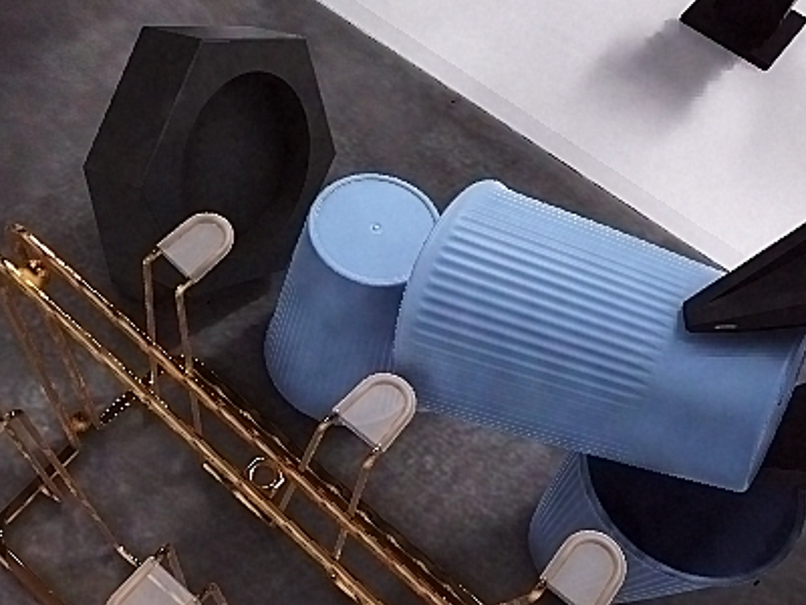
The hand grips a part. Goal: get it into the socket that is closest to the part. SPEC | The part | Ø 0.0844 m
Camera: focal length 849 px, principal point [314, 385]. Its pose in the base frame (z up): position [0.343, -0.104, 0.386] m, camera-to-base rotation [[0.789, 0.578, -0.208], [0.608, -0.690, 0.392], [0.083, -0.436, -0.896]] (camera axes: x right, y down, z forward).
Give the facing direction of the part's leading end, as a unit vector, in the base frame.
[-0.93, -0.05, -0.38]
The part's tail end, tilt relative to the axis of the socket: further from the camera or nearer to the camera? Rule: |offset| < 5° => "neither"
neither
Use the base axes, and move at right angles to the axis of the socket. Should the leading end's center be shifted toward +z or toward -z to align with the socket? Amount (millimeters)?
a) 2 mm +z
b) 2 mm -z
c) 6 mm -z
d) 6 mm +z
c
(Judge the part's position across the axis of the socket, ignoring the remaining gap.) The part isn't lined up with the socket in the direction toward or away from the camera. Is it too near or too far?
Too near
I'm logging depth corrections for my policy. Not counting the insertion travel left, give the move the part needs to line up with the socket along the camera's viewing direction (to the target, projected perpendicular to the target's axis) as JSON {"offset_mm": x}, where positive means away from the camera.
{"offset_mm": 28}
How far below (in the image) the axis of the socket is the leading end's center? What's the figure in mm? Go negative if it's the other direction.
22
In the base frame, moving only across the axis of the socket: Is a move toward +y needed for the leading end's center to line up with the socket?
Yes
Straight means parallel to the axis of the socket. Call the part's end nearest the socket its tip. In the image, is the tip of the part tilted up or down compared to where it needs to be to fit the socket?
down
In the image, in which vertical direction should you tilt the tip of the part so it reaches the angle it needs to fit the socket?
Up
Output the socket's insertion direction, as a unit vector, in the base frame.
[-0.92, 0.00, -0.38]
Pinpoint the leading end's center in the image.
[457, 299]
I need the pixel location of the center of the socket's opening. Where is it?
[249, 168]
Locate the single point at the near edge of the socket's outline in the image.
[185, 144]
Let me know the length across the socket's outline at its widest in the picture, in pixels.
190 px
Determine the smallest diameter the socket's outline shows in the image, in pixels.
124 px
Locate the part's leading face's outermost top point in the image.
[496, 182]
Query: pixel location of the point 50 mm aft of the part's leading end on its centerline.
[592, 342]
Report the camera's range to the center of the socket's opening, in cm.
40.7 cm
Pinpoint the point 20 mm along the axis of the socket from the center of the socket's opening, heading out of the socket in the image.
[281, 178]
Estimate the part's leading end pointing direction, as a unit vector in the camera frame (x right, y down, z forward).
[-0.79, -0.33, 0.51]
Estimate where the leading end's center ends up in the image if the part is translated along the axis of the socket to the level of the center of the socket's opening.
[194, 202]
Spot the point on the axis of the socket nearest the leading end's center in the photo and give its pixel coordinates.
[509, 251]
